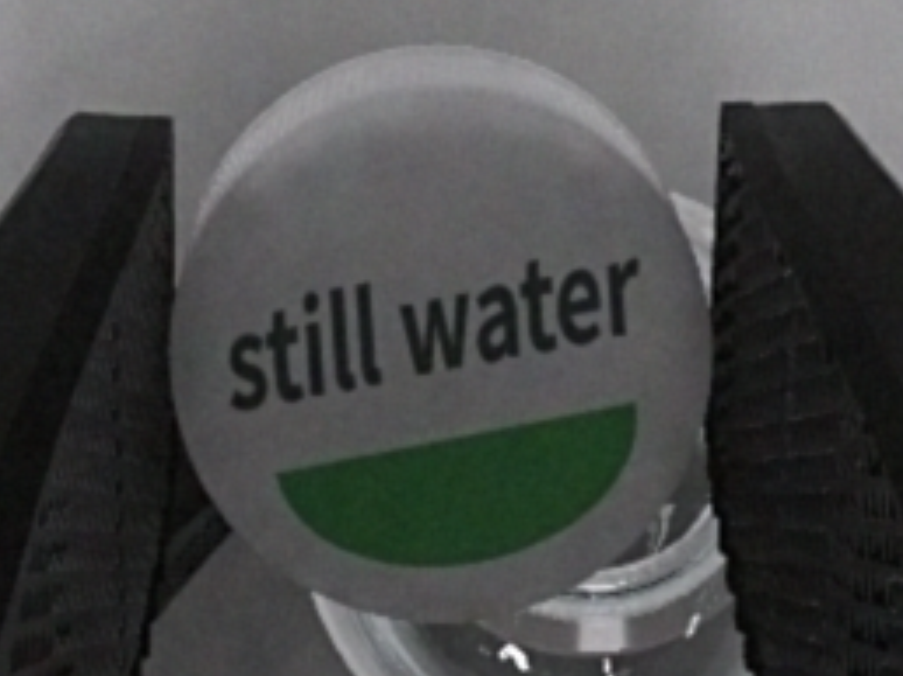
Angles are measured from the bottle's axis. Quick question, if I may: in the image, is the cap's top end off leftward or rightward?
It is off 5° rightward.
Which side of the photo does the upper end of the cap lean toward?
The right.
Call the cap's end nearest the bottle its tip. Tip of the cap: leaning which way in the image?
Left
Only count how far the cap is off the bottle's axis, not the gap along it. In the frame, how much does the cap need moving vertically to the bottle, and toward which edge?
5 mm, toward the bottom edge
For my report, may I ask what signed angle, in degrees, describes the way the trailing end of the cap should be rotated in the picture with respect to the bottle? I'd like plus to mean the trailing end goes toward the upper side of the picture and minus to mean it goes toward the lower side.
+26°
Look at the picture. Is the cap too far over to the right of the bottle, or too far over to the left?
left
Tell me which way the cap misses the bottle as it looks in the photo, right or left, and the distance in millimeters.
Left, 9 millimeters
